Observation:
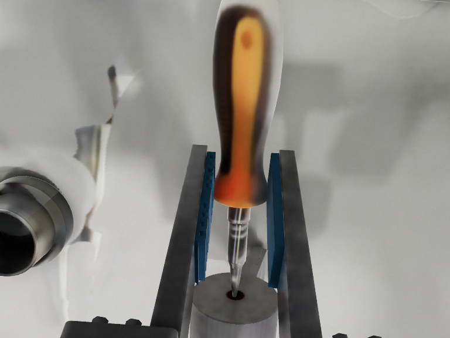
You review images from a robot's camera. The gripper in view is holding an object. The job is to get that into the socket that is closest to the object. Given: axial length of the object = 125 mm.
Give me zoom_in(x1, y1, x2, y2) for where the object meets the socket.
zoom_in(190, 220, 290, 320)
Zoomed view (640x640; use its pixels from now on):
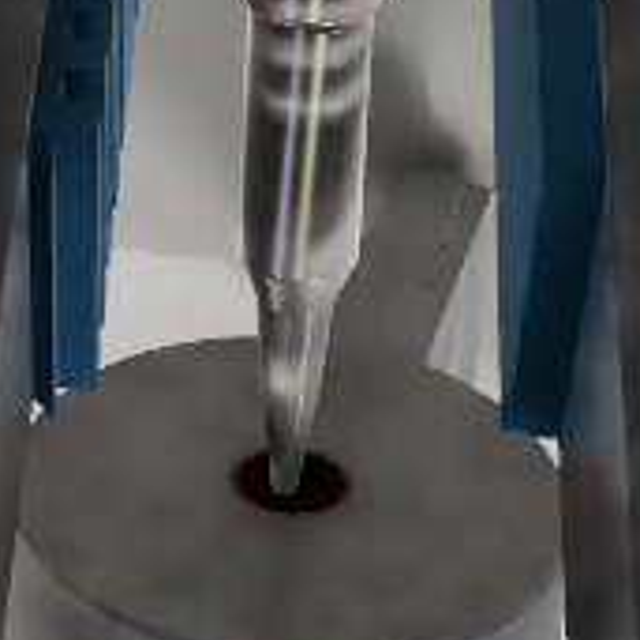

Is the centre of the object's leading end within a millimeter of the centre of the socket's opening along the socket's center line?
yes

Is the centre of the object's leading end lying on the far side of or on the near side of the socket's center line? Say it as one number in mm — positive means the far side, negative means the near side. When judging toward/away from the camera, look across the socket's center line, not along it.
-1.8

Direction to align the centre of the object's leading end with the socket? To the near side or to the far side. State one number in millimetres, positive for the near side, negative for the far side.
-1.8

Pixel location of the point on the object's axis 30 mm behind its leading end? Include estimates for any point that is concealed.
(307, 75)

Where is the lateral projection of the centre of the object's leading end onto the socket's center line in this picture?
(292, 474)

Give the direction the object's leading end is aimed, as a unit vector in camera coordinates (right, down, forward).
[-0.04, 0.96, 0.28]

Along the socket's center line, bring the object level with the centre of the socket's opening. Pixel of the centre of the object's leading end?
(284, 495)

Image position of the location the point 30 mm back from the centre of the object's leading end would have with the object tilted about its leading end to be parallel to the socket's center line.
(315, 79)

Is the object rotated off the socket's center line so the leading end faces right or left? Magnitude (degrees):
right, 1 degree

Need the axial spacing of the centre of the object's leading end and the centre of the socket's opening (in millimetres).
0.6 mm

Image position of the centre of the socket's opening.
(291, 481)

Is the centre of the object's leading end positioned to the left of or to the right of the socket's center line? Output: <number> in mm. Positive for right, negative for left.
-0.4

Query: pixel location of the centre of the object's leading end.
(284, 488)

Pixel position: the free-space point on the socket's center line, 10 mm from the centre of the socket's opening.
(301, 350)

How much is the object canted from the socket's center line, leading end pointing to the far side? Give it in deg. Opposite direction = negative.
-1
